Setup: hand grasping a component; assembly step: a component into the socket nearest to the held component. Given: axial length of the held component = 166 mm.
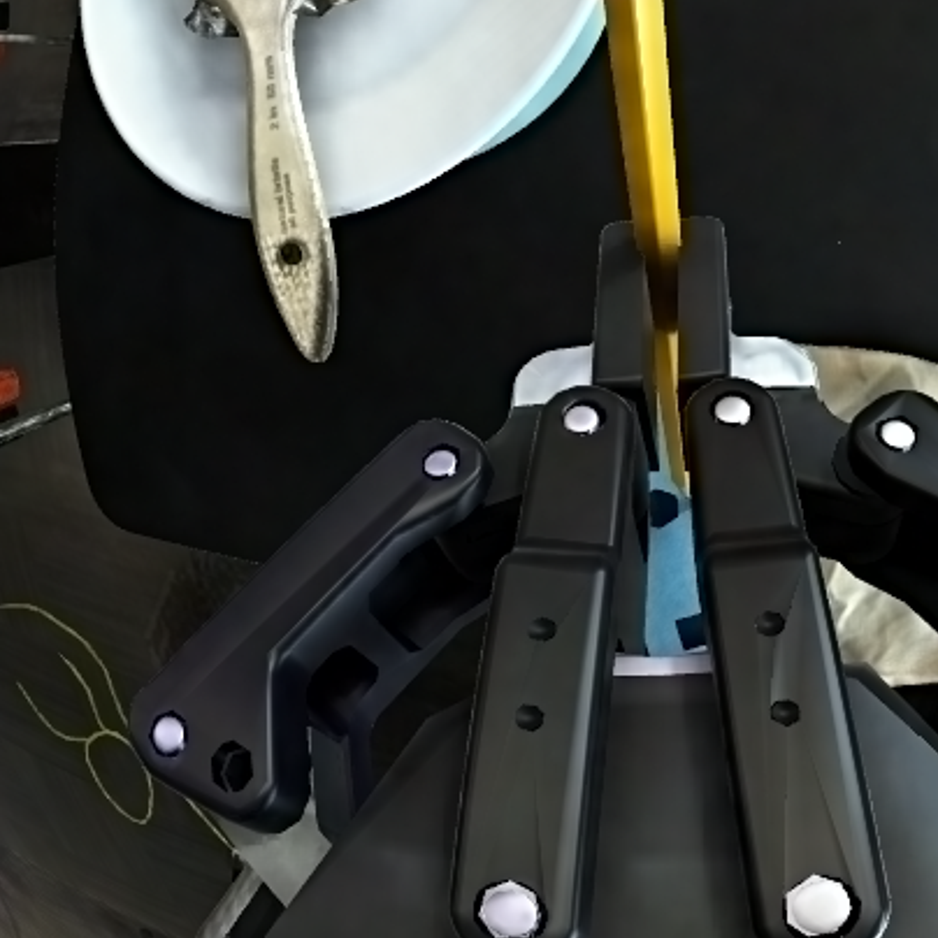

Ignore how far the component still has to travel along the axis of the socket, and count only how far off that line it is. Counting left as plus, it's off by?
-8.5 mm
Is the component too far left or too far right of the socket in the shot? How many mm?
Right, 8.5 mm
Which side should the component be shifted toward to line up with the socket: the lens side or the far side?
the lens side
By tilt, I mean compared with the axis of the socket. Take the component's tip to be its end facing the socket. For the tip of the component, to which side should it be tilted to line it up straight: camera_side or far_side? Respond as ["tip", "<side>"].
["tip", "camera_side"]
